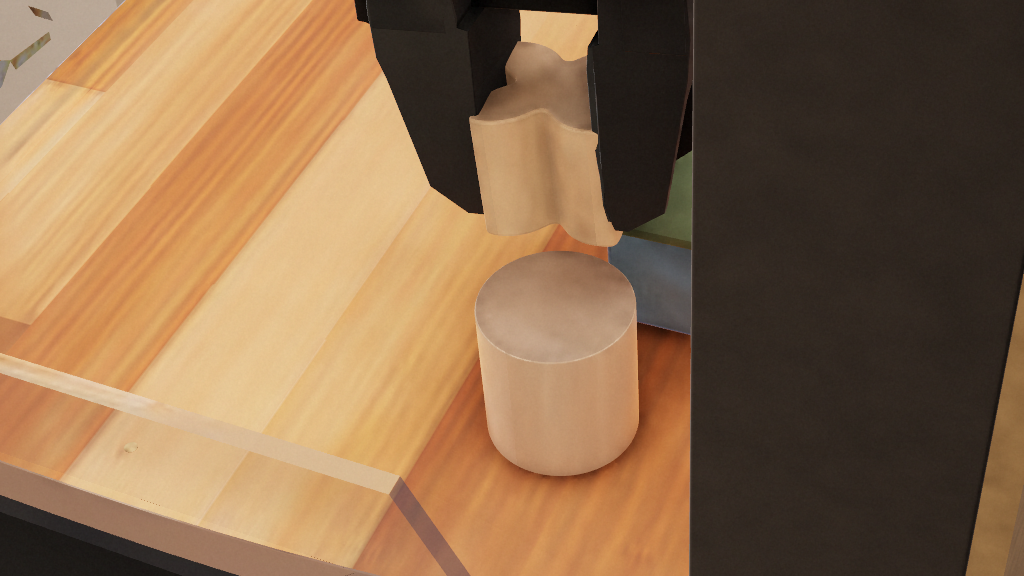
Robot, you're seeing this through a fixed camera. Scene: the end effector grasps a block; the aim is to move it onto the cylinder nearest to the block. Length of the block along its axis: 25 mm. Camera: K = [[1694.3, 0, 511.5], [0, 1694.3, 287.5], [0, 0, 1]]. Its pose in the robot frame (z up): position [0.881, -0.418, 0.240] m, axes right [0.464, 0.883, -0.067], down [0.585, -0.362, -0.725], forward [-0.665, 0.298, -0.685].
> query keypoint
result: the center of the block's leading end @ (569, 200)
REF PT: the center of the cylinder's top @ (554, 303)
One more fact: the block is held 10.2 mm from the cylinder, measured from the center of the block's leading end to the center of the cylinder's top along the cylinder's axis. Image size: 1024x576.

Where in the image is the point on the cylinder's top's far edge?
(551, 249)
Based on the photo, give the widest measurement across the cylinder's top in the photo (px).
161
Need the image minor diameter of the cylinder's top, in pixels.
112
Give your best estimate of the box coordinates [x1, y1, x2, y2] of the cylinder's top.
[474, 249, 635, 362]
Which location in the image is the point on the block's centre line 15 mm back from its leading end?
(561, 132)
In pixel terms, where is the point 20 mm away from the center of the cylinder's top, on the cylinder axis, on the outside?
(549, 219)
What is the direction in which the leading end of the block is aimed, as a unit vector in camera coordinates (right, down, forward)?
[0.11, 0.75, 0.65]
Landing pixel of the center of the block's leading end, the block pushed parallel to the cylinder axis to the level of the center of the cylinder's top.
(571, 242)
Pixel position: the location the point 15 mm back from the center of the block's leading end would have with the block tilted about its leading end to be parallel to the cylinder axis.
(565, 134)
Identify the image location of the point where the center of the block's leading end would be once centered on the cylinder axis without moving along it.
(552, 261)
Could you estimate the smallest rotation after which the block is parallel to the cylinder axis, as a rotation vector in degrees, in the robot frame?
[-1, 4, 0]
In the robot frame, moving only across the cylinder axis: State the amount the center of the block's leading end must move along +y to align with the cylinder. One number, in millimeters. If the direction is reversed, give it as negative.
-10.5
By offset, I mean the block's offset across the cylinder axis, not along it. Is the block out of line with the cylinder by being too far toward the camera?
No
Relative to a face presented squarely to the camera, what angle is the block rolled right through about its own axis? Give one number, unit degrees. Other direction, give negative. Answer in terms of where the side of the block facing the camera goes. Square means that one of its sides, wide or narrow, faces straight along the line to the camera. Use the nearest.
-20
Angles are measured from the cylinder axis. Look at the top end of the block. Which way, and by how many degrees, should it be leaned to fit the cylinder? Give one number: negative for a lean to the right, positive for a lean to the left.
-3°
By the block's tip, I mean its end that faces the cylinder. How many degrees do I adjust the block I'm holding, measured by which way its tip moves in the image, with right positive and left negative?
-3°
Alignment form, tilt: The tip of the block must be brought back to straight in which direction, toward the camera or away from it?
The tip must be brought back 3° away from the camera.
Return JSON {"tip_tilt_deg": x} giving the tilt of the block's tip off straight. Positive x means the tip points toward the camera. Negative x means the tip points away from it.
{"tip_tilt_deg": 3}
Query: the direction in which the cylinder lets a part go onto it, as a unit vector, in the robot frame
[0.00, 0.00, -1.00]
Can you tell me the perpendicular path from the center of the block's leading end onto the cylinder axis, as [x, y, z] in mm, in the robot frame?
[12.8, -10.5, 0.0]
